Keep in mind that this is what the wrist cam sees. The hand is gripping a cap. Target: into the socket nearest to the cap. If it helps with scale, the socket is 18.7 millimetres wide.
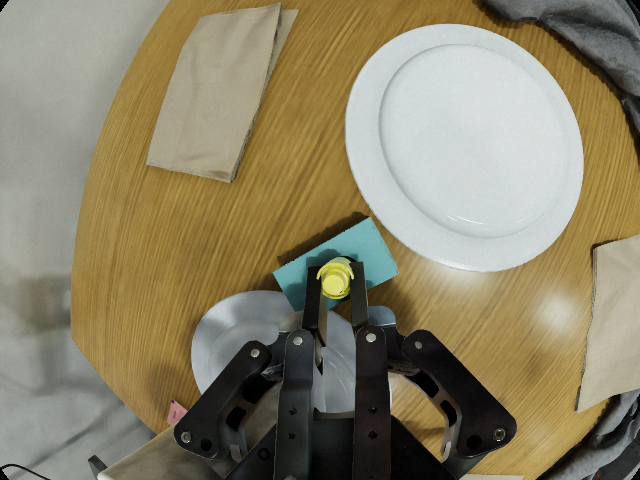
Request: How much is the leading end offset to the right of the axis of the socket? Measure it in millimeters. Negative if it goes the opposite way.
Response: -1.6

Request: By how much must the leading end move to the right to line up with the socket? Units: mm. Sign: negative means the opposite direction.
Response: 1.6

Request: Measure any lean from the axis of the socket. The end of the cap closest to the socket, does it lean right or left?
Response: It leans left.

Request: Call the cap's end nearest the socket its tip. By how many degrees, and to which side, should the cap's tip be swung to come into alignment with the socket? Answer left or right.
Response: 2 degrees, right

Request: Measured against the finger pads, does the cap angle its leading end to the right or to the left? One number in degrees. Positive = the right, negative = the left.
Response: 4

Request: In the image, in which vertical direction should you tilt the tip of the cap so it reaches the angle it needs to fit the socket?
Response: Down

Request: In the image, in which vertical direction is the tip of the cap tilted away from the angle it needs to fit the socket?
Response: Up

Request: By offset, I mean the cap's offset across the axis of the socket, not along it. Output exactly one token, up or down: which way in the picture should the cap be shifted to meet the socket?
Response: down

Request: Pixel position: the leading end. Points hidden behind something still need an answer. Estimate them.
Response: (340, 270)

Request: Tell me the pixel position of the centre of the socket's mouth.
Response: (344, 272)

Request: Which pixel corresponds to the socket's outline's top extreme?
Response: (344, 255)

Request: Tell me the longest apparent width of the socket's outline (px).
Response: 33 px

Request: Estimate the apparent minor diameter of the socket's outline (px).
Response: 32 px

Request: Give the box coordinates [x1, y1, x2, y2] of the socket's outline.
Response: [328, 255, 360, 288]

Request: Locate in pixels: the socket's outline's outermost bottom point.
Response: (343, 288)

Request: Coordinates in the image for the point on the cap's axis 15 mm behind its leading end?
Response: (336, 277)

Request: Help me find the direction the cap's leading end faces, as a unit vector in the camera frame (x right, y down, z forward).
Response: [0.20, -0.14, 0.97]

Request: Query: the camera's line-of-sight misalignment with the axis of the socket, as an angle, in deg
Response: 15°

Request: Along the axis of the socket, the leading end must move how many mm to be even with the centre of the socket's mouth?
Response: Unclear when looking along the axis: roughly 0 to 16 mm. A side view would help.

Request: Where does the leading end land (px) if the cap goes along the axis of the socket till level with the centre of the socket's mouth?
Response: (341, 269)
